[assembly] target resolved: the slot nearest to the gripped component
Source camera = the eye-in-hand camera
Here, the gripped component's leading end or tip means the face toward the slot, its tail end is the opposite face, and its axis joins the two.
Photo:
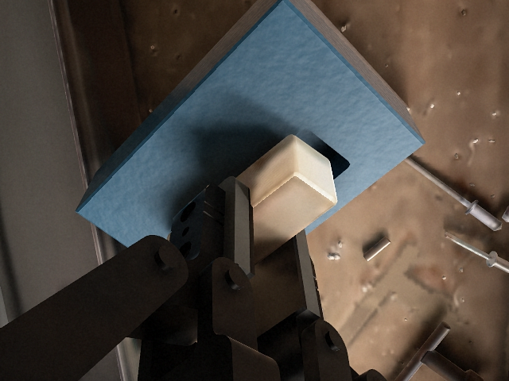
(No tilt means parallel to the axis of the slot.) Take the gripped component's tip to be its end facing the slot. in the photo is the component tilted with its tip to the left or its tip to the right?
left
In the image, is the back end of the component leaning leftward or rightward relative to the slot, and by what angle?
Rightward, 1.5°
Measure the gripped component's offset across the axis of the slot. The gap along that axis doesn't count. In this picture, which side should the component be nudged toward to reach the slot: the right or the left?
It should be nudged toward the right.
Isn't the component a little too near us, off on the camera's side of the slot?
Yes
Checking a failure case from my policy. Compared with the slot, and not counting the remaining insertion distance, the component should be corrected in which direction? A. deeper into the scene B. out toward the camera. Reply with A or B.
A
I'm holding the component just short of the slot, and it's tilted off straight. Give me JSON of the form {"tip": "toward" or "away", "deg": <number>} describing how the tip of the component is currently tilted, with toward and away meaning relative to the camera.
{"tip": "toward", "deg": 6.5}
